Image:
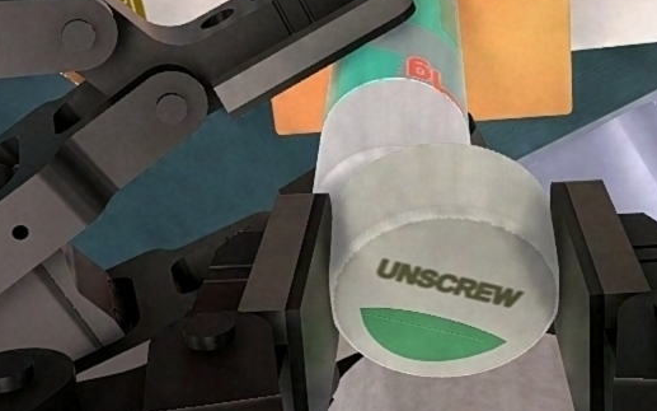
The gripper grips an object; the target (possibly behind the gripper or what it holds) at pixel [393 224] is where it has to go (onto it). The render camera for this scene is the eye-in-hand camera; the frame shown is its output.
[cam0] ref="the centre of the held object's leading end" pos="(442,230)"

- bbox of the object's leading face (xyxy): [329, 141, 553, 309]
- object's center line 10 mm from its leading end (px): (444,280)
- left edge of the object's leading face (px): (329,231)
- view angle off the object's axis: 42°
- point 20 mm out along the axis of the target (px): (390,306)
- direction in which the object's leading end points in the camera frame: [-0.04, -0.60, 0.80]
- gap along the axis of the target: 5.0 mm
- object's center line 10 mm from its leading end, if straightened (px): (443,270)
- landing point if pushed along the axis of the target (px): (441,211)
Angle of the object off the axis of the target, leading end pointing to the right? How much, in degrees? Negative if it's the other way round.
-1
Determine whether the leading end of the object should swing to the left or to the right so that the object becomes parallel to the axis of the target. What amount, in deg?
right, 1°
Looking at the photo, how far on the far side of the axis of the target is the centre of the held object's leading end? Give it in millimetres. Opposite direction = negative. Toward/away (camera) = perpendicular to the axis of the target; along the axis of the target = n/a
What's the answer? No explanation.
-2.2
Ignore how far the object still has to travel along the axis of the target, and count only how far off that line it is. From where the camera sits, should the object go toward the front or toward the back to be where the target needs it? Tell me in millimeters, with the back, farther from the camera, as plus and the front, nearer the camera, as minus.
+2.2 mm
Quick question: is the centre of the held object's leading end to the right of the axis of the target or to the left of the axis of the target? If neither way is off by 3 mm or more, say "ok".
right
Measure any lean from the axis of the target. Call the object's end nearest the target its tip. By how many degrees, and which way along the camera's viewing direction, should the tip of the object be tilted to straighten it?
10° away from the camera
